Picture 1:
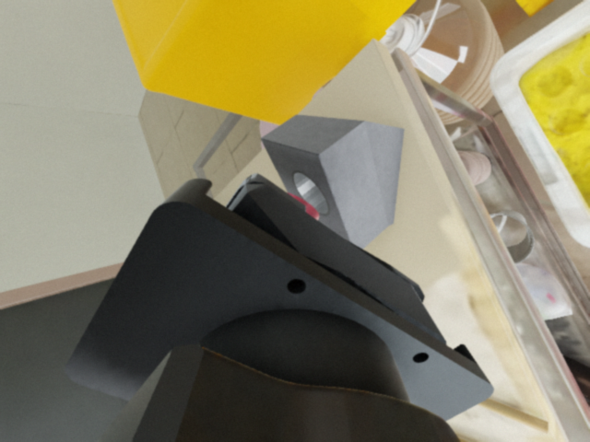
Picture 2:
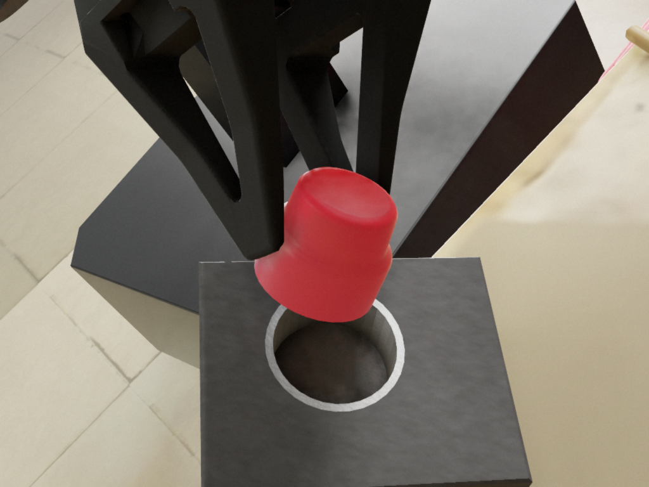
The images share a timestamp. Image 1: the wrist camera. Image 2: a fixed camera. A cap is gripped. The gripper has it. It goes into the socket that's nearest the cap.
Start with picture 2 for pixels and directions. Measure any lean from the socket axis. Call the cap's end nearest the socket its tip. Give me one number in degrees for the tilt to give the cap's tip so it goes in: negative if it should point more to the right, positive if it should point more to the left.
-10.6°
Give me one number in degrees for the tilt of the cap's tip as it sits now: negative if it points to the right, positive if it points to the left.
+10.6°
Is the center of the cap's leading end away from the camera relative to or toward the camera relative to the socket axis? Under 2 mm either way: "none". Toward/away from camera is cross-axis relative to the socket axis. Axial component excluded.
away
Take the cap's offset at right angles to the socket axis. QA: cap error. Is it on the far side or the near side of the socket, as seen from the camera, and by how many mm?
Far side, 8.0 mm
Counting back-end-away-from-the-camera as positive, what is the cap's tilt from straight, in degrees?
19.2 degrees
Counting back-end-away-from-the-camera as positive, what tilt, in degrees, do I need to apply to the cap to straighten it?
-19.2 degrees
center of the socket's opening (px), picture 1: (310, 193)
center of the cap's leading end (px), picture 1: (295, 205)
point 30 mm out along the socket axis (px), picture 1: (277, 219)
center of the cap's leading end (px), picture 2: (313, 281)
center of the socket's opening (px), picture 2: (335, 345)
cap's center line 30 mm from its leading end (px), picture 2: (351, 192)
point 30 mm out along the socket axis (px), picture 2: (347, 286)
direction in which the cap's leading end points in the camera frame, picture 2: [-0.32, 0.77, 0.55]
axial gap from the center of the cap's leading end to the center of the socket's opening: 0.0176 m
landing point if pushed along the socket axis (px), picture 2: (308, 315)
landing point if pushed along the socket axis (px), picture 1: (315, 190)
